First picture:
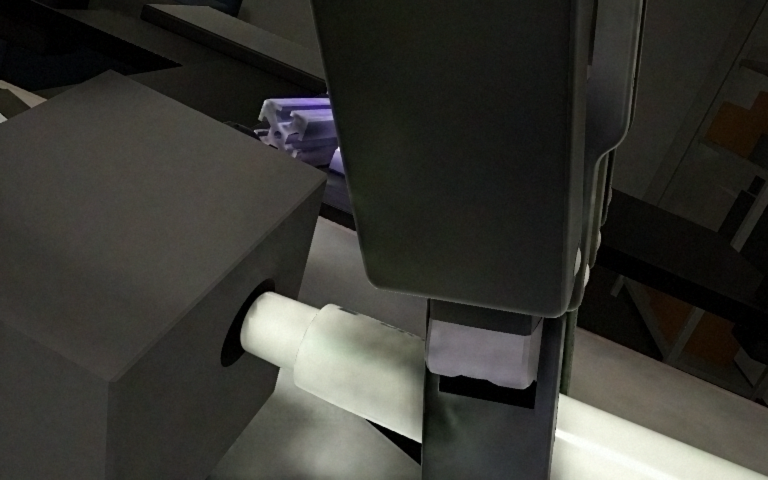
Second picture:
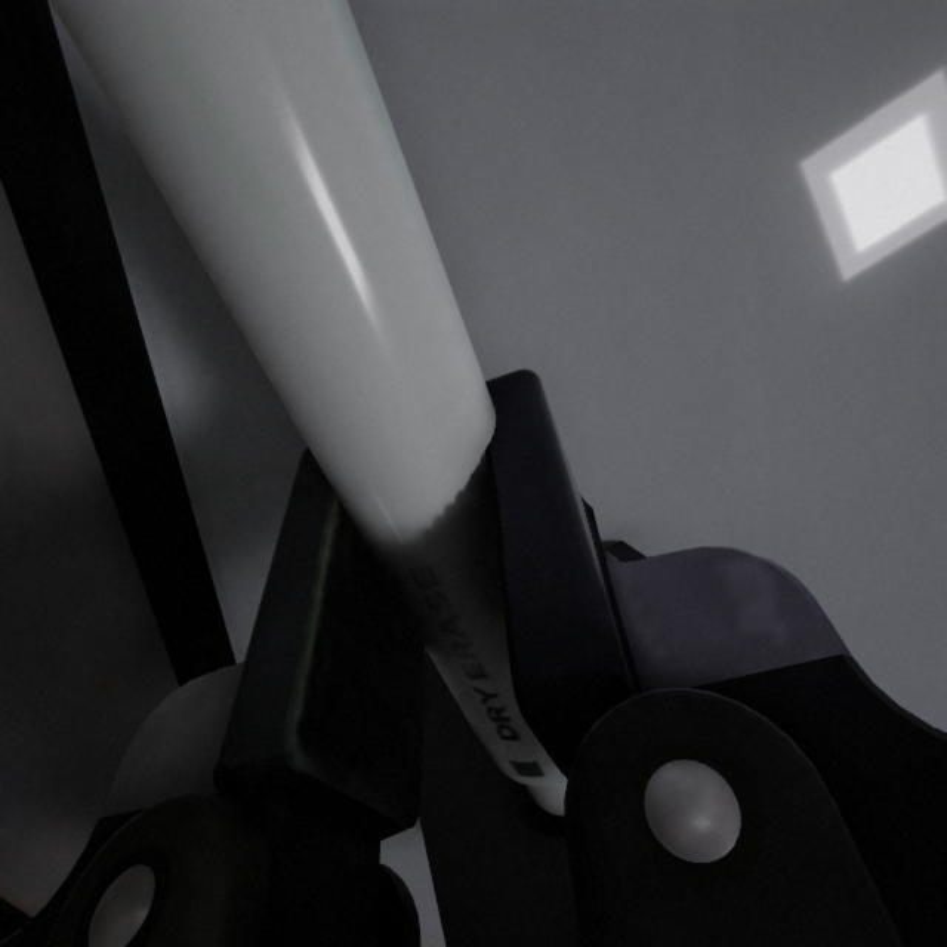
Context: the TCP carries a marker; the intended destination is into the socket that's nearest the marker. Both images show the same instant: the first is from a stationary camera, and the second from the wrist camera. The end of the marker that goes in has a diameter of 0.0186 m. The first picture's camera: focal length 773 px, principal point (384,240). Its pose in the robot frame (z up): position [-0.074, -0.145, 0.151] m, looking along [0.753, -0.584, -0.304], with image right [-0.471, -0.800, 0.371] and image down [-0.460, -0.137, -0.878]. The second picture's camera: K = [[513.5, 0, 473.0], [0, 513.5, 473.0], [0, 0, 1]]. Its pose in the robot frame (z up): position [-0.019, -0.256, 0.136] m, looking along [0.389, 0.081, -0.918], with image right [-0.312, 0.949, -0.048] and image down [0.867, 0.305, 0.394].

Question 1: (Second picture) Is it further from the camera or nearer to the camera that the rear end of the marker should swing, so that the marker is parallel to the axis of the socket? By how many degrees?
8° further
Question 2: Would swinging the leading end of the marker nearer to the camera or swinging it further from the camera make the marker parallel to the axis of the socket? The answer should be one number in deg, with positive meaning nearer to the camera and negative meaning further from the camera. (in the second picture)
+8
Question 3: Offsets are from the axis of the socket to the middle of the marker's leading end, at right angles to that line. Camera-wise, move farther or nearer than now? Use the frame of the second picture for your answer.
Farther
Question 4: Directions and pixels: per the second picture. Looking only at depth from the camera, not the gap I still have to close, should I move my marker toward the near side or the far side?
Toward the far side.
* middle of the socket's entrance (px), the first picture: (248,322)
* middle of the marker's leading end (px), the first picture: (255,319)
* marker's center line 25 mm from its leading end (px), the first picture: (363,365)
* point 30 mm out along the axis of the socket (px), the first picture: (375,390)
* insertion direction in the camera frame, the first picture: [-0.88, -0.43, 0.18]
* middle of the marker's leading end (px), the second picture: (566,775)
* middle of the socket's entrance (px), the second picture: (566,772)
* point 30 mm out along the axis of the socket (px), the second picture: (498,639)
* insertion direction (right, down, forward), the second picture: [0.40, 0.85, 0.34]
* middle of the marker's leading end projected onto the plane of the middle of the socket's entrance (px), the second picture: (569,780)
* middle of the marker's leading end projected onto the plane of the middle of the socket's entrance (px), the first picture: (250,316)
